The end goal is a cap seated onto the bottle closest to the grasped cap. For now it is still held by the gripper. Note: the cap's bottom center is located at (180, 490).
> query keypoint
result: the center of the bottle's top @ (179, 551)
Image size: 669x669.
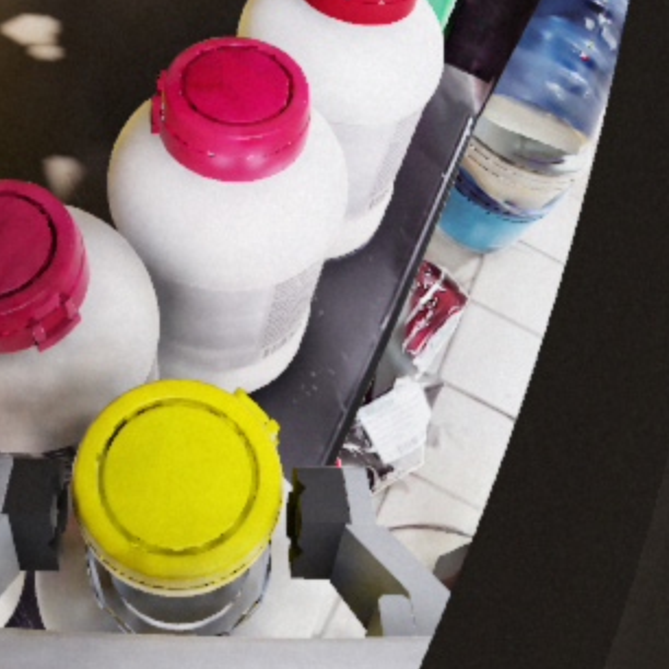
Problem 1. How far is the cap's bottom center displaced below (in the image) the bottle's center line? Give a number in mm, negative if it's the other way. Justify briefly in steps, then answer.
Bottom at (180, 490), bottle at (179, 551)
Gap along the axis ≈ 1.6 mm
Pushed straight on, it lands at (180, 492)
Its miss has a component of 59.6 px up in the image
Scale that way ≈ 4.58 px/mm
Offset = 59.6 / 4.58 = 13.0 mm
Final answer: -13.0
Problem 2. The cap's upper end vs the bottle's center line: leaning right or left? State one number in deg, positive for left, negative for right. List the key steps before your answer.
Bottom at (180, 490)
10 mm back along its center line: (181, 480)
If it were straight, that would be at (180, 479)
The difference has a component of 0.5 px right
At about 4.95 px/mm, that's 0.5 / 4.95 = 0.1 mm
Its upper end leans asin(0.1 / 10) = 1° that way, so its bottom points left
Final answer: -1
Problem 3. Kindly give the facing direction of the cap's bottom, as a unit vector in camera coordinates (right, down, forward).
[-0.03, 0.24, 0.97]
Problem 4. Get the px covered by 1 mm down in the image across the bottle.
4.6
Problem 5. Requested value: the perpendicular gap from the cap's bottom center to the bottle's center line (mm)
13.0 mm
